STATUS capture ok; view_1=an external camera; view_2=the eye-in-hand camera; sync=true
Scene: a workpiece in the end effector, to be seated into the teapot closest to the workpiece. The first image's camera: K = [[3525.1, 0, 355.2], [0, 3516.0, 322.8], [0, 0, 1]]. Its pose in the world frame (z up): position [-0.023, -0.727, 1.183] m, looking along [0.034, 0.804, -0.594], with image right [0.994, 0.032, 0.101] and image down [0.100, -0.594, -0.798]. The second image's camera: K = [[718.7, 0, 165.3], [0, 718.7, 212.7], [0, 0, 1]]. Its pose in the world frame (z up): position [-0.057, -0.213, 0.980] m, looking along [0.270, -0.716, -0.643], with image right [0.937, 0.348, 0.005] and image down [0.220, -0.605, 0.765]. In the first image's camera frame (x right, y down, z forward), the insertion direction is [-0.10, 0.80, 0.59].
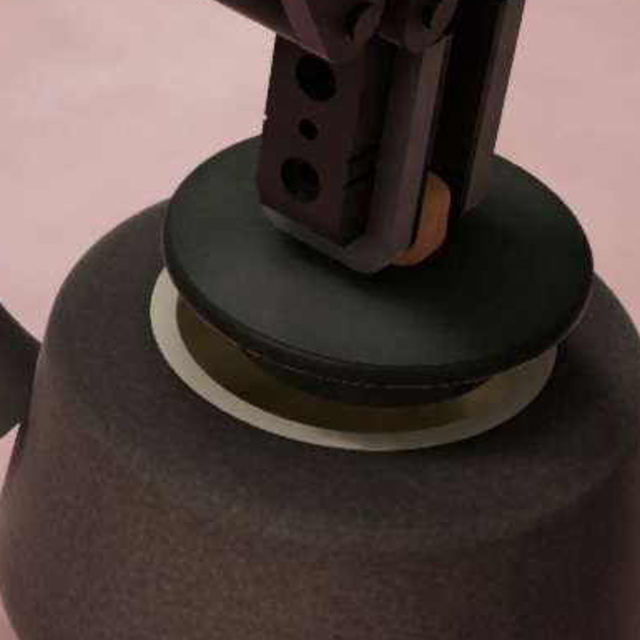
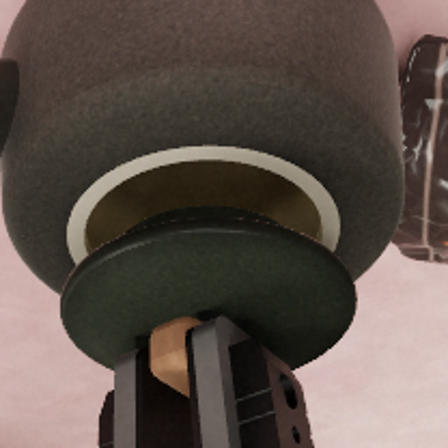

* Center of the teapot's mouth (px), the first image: (354, 321)
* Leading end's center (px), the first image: (369, 316)
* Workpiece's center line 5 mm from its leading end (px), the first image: (373, 288)
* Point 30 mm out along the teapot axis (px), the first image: (376, 146)
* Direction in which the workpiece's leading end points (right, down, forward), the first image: [-0.10, 0.80, 0.59]
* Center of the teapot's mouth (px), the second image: (202, 243)
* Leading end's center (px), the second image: (205, 267)
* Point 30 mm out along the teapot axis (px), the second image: (208, 370)
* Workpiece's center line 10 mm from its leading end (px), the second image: (207, 307)
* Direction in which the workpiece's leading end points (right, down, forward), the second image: [-0.01, -0.76, 0.64]
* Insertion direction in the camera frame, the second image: [-0.01, -0.77, 0.64]
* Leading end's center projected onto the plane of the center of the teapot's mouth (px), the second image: (204, 254)
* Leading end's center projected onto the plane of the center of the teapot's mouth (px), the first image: (366, 337)
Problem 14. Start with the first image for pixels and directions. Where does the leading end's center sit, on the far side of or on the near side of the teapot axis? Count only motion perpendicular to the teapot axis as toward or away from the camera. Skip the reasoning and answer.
Near side
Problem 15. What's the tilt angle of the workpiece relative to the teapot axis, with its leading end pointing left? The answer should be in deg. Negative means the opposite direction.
0.0
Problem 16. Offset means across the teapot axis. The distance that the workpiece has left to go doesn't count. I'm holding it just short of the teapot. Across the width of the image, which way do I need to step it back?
To the left.
